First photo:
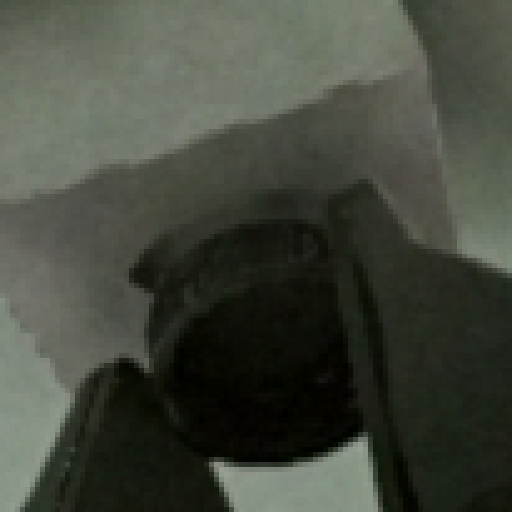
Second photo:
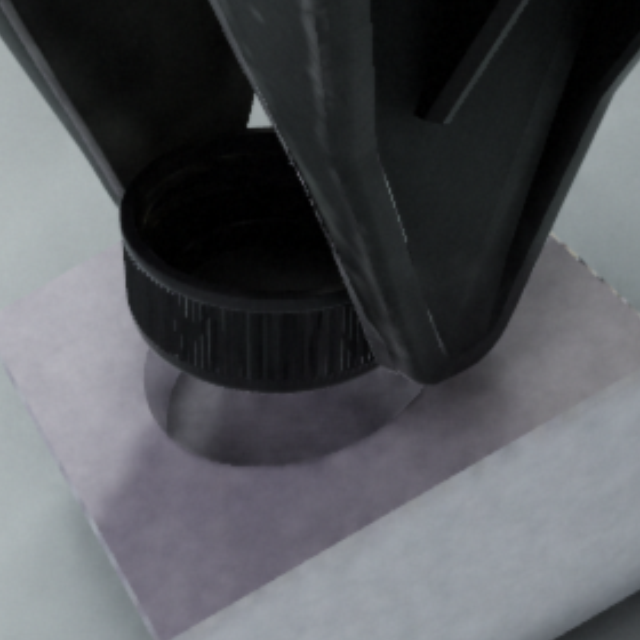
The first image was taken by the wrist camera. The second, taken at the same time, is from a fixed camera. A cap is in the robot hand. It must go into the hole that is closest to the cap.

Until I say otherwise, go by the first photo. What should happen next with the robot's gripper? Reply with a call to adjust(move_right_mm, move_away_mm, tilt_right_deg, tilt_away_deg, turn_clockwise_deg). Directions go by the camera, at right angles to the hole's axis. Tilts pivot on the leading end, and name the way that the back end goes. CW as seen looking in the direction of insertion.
adjust(-0.1, -0.2, 1, 19, 0)
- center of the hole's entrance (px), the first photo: x=253, y=274
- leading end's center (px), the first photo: x=266, y=310
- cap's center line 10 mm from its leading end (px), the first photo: x=281, y=362
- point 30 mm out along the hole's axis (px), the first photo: x=320, y=483
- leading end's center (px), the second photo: x=274, y=309
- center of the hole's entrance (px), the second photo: x=291, y=343
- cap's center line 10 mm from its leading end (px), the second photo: x=274, y=227
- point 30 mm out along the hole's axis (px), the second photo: x=200, y=129
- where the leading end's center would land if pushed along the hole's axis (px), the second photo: x=289, y=344
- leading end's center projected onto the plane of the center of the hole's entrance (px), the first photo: x=254, y=274

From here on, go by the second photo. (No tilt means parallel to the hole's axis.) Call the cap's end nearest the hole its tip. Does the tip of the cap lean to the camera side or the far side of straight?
It leans to the camera side, by 4°.

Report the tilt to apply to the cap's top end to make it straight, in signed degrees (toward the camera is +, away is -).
+4°

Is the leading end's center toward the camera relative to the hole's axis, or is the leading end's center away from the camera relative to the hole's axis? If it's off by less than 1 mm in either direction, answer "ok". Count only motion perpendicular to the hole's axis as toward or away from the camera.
ok
